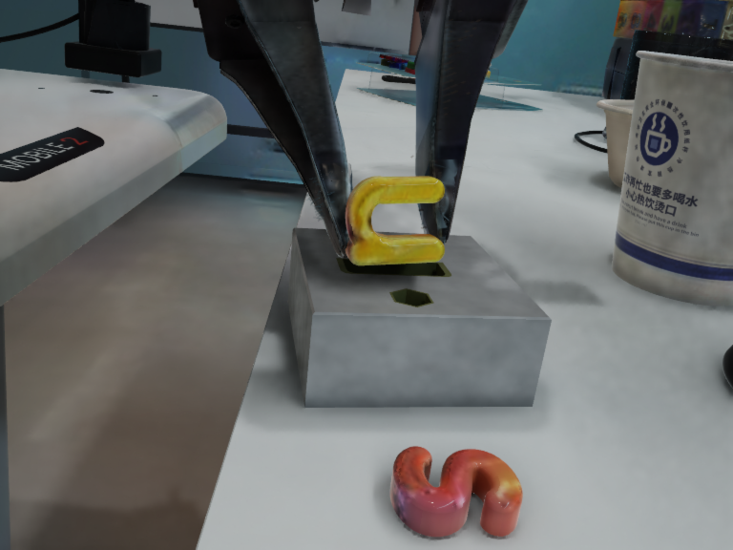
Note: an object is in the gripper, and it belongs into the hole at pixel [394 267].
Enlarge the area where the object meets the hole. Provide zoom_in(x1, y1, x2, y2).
zoom_in(280, 130, 480, 330)
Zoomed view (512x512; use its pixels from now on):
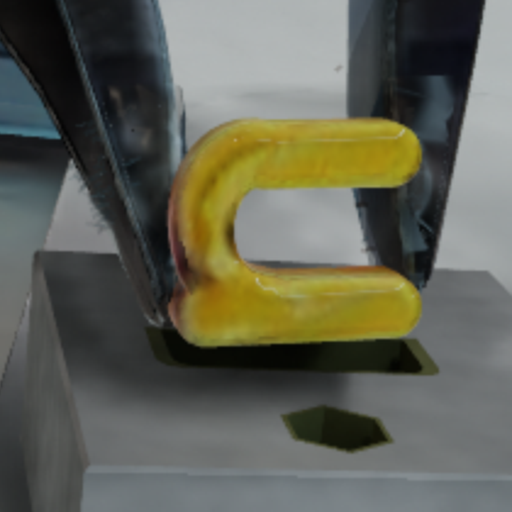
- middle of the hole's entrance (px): (292, 351)
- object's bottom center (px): (294, 339)
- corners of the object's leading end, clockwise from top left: (172, 336), (402, 327), (420, 342), (181, 352)
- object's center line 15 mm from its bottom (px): (295, 186)
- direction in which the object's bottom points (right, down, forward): [0.01, 0.97, 0.23]
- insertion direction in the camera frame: [-0.10, 0.93, 0.36]
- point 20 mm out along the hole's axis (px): (315, 170)
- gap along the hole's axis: 6.7 mm
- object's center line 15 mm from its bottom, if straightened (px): (313, 191)
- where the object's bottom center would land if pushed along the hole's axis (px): (286, 402)
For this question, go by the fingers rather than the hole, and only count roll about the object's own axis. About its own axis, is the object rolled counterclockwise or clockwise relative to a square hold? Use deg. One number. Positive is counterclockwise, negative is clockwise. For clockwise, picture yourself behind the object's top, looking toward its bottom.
0
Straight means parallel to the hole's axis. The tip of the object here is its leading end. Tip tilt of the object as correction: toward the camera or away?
As correction, the tip should be tilted 7° away from the camera.
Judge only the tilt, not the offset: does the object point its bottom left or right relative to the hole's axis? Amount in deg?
right, 7°
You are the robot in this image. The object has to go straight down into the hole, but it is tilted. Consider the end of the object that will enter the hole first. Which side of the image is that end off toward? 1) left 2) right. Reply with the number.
2
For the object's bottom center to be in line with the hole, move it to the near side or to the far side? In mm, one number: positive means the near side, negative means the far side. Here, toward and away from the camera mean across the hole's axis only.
-14.7
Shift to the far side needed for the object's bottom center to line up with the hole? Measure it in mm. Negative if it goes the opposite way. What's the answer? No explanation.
14.7
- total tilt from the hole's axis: 10°
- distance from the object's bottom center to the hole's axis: 14.7 mm
